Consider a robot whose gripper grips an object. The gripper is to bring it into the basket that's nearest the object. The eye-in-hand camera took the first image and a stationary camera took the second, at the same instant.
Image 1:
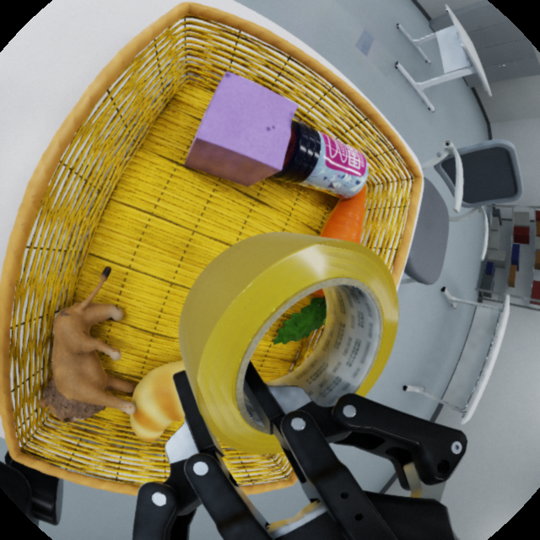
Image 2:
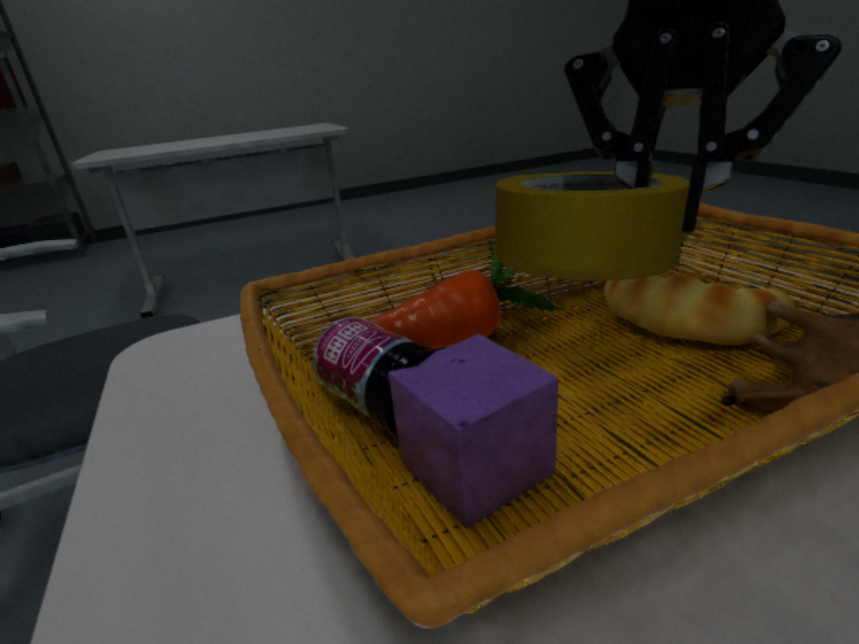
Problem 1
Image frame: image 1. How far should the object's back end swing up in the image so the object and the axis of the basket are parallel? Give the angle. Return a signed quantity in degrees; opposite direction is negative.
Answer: +5
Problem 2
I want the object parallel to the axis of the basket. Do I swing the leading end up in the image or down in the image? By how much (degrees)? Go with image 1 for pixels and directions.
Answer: Down, 5°
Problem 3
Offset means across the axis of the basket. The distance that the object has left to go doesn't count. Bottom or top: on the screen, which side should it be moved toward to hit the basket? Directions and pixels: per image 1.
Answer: top
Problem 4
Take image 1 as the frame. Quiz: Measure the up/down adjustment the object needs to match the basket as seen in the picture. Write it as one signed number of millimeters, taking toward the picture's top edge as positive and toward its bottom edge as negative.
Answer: +15.2 mm
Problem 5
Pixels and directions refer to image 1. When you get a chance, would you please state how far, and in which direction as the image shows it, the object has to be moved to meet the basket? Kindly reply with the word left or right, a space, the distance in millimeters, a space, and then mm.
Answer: left 11.9 mm
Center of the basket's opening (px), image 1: [248, 301]
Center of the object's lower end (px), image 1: [275, 328]
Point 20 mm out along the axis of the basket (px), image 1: [263, 310]
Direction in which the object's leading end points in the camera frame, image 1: [-0.46, -0.20, 0.86]
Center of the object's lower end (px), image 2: [582, 254]
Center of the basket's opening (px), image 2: [589, 281]
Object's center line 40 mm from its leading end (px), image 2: [587, 190]
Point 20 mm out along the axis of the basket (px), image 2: [590, 251]
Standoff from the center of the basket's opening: 11.3 mm
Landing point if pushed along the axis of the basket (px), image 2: [581, 270]
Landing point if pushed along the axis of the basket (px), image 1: [266, 322]
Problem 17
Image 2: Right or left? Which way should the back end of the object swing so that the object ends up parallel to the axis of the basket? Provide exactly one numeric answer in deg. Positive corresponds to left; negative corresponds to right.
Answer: +2
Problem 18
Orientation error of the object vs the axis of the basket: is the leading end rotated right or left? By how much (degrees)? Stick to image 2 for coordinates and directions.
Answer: Left, 2°
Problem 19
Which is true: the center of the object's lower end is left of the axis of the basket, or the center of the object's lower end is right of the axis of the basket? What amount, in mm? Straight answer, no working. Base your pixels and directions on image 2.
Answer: Left, 4.7 mm
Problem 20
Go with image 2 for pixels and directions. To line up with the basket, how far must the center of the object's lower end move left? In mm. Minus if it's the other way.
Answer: -4.7
